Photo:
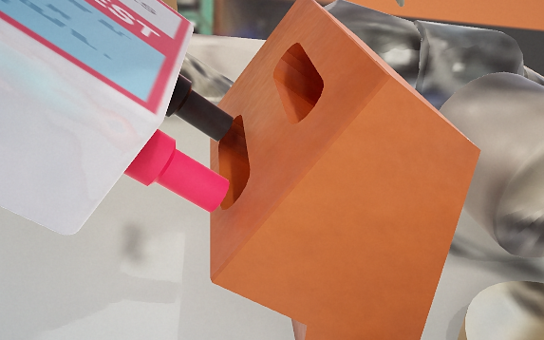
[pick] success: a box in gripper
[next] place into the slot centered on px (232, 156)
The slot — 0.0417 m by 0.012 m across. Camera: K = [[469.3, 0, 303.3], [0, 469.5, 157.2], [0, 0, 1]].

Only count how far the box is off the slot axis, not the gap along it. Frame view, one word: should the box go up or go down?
up
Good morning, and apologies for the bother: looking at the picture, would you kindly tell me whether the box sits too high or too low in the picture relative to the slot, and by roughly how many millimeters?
Too low, by 1.7 mm
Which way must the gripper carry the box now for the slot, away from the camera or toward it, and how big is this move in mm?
Away from the camera, 9.1 mm.
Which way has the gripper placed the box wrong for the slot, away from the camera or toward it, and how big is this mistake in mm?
Toward the camera, 9.1 mm.
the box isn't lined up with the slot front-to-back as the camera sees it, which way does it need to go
back, away from the camera
